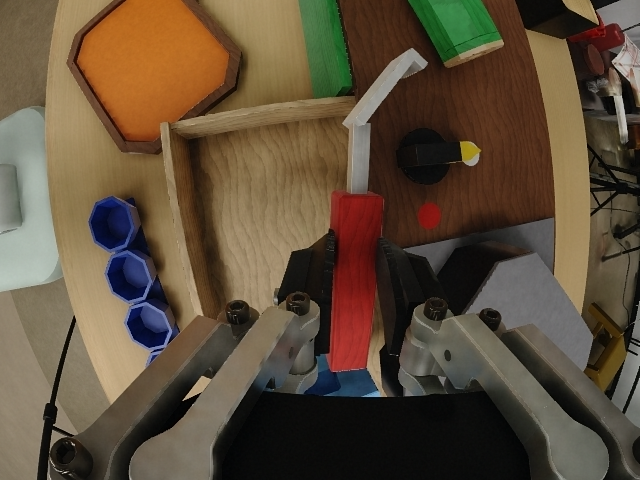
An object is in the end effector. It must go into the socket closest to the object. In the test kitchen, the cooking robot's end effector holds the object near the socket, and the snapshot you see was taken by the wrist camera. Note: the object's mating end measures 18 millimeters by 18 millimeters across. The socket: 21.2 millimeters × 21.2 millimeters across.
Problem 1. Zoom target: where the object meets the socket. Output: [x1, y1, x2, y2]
[250, 230, 500, 480]
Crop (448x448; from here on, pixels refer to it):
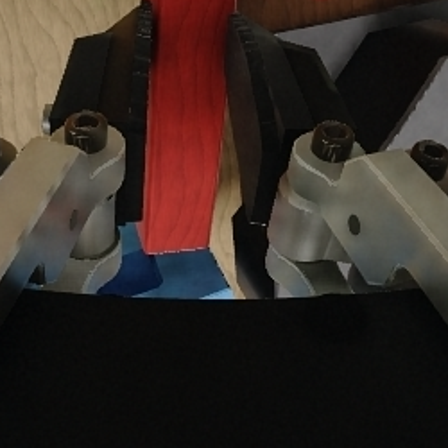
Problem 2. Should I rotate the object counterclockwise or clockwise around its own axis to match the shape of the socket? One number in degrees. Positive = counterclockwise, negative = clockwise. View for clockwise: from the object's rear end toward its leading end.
0
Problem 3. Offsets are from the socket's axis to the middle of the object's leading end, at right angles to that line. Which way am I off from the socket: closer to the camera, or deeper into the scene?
Closer to the camera.
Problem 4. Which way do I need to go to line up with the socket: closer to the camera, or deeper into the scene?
Deeper into the scene.
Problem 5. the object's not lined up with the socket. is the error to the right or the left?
to the right
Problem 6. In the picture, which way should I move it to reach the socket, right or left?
left
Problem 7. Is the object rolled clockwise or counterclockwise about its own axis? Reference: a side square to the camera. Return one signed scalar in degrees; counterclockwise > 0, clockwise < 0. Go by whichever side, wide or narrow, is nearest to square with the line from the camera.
16
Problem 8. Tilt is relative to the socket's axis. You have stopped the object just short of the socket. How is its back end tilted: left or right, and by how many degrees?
Right, 18°
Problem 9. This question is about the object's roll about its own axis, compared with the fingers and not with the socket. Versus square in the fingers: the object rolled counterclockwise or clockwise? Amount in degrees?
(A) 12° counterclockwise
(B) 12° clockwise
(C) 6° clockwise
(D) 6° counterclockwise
A
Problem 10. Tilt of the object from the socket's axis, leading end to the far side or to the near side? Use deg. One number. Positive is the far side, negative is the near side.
8
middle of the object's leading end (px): [170, 234]
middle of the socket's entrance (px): [123, 276]
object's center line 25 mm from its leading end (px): [176, 158]
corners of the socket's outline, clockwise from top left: [86, 267], [151, 245], [164, 285], [91, 309]
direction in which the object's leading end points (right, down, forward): [-0.03, 0.96, 0.27]
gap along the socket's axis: 11 mm
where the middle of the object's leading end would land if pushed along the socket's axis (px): [180, 264]
